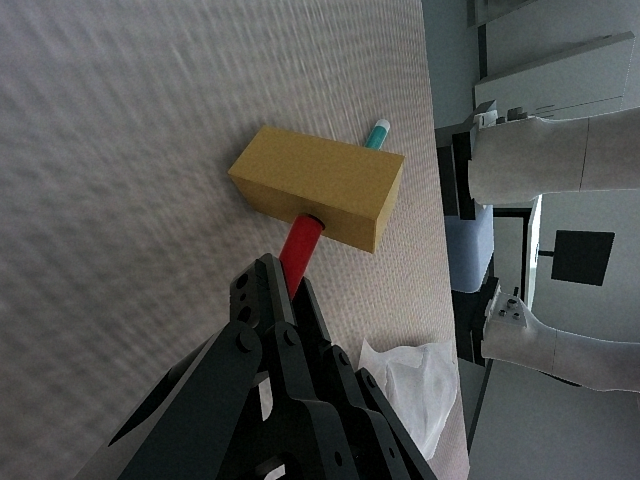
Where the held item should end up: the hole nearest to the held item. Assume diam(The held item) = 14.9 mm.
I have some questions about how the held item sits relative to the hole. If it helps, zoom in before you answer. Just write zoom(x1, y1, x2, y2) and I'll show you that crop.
zoom(250, 150, 390, 290)
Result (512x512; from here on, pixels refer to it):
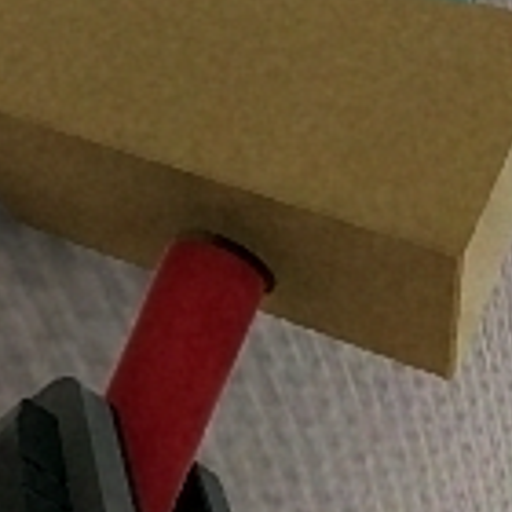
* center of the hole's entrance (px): (225, 262)
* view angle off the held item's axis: 65 degrees
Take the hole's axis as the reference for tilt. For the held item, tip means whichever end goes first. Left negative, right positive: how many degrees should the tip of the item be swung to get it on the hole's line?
6°
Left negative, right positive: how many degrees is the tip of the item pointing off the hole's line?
-6°
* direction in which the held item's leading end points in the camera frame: [0.34, -0.86, 0.39]
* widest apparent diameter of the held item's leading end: 108 px
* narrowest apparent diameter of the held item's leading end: 46 px
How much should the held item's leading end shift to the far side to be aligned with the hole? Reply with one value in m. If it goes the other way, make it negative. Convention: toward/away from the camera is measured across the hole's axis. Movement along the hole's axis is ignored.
0.0074
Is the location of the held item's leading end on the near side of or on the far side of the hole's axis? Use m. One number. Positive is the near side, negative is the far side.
0.0074
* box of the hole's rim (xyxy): [176, 228, 276, 294]
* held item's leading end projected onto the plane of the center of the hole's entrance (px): (231, 242)
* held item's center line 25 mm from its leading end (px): (145, 434)
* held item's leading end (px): (214, 271)
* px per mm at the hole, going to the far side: 2.6
